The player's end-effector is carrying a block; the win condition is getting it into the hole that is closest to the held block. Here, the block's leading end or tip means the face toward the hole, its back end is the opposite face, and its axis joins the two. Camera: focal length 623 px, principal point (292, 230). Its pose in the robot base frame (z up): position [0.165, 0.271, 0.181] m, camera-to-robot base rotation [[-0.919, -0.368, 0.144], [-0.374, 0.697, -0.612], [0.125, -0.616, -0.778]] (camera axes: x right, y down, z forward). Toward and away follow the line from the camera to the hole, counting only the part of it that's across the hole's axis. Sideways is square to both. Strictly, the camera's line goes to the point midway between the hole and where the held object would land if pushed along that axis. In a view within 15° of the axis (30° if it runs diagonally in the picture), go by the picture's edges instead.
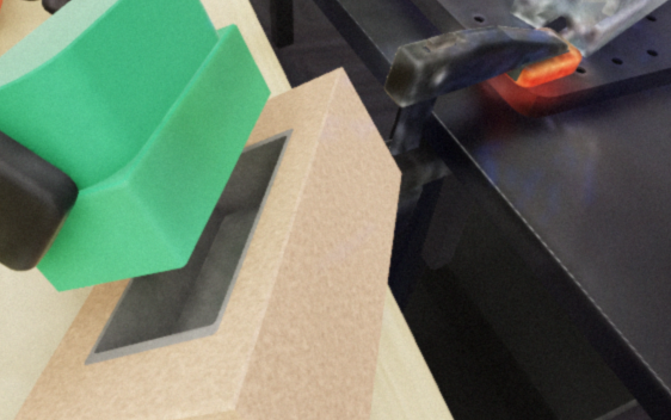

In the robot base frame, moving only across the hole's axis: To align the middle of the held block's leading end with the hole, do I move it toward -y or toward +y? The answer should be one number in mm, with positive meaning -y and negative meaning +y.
-0.9

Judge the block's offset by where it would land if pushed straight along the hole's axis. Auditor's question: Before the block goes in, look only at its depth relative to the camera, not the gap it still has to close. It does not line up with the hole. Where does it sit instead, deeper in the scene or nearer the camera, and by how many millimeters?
Nearer the camera, 2.7 mm

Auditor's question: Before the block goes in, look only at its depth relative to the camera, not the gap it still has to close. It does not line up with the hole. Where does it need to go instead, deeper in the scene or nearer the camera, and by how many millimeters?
Deeper in the scene, 2.7 mm

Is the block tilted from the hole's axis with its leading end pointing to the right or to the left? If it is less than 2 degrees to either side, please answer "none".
left

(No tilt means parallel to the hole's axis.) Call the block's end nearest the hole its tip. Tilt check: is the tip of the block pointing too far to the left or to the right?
left

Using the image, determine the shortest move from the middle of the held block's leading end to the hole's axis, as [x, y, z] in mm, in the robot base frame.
[3.2, 0.9, -2.7]

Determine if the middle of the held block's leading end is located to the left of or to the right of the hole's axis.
right

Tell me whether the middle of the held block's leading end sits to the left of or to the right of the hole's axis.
right

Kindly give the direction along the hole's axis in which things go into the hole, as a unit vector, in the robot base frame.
[-0.65, 0.00, -0.76]

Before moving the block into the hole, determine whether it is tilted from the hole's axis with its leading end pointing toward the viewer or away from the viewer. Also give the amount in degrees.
away, 3 degrees

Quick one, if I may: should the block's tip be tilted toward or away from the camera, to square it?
Toward

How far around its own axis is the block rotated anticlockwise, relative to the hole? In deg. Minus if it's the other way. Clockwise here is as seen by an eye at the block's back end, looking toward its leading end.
0
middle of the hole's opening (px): (200, 232)
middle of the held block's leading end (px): (176, 179)
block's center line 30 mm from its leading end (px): (97, 60)
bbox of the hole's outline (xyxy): [92, 134, 287, 354]
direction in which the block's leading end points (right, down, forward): [0.41, 0.74, 0.53]
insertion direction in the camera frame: [0.50, 0.71, 0.50]
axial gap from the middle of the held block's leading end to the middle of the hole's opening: 15.0 mm
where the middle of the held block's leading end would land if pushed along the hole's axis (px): (214, 227)
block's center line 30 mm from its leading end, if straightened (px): (85, 66)
